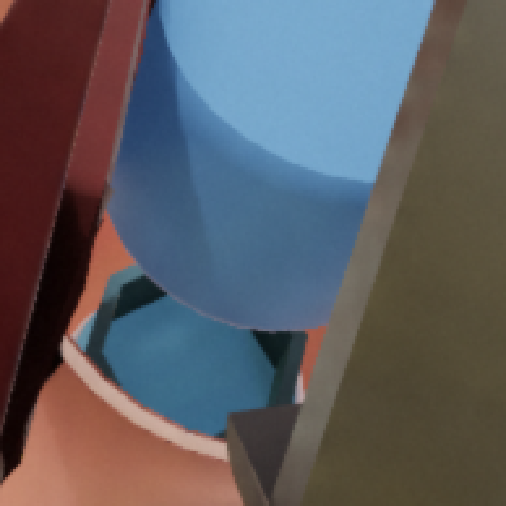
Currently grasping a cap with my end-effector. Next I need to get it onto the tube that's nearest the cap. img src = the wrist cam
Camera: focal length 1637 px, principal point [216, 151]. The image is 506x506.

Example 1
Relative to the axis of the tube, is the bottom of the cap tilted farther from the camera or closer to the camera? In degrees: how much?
closer, 9°

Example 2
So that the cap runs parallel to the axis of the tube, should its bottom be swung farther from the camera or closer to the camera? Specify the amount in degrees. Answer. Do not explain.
farther, 9°

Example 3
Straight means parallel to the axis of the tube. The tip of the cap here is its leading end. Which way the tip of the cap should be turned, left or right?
It should be turned to the right.

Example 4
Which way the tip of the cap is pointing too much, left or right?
It points too much to the left.

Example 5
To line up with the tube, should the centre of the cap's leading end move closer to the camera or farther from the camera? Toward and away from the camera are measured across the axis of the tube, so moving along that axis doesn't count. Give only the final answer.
closer

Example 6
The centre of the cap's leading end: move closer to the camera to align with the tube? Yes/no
yes

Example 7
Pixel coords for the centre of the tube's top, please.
[198, 343]

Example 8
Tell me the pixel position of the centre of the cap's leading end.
[249, 203]

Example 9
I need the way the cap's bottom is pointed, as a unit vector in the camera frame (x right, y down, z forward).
[-0.28, 0.60, 0.75]

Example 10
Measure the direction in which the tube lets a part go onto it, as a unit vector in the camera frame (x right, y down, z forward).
[-0.16, 0.50, 0.85]

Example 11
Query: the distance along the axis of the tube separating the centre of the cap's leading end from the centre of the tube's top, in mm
23 mm

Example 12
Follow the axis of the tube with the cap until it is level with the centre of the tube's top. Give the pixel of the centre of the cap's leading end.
[206, 321]

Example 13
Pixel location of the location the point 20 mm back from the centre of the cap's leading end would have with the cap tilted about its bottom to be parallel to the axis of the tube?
[300, 67]

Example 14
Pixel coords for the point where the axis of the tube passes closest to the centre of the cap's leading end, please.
[241, 227]
